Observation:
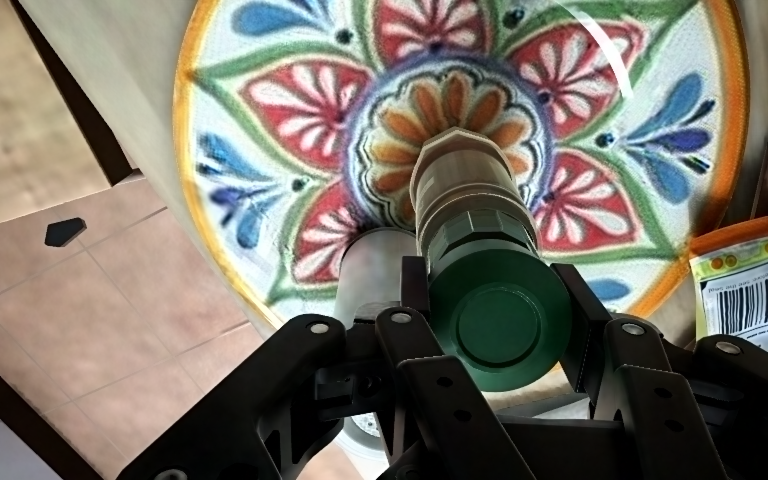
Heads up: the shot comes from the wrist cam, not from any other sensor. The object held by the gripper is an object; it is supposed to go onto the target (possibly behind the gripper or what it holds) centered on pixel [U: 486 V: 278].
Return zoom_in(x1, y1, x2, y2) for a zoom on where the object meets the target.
zoom_in(410, 210, 610, 410)
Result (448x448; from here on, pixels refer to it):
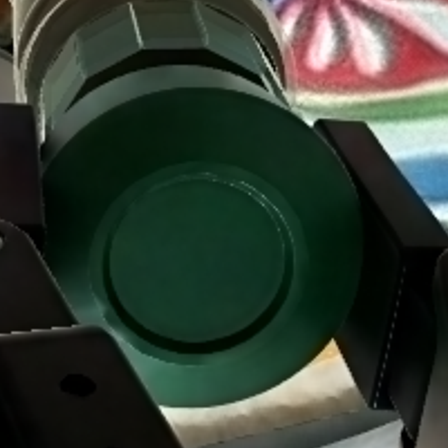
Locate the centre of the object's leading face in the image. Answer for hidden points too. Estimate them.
x=174, y=212
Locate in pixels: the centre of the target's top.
x=170, y=154
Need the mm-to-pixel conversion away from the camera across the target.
6.4
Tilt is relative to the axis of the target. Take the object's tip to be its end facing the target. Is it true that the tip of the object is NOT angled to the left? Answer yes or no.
no
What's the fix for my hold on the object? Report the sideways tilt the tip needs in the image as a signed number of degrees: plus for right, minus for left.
4°
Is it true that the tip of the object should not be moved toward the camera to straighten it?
No
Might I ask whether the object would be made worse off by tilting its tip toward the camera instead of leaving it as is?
No
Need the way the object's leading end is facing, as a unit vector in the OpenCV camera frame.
[0.04, -0.22, 0.97]
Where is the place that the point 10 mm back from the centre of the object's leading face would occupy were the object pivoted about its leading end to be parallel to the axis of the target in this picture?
x=185, y=255
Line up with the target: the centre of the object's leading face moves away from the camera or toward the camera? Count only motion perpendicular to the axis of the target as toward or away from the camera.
toward
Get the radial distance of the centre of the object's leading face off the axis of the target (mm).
4.8
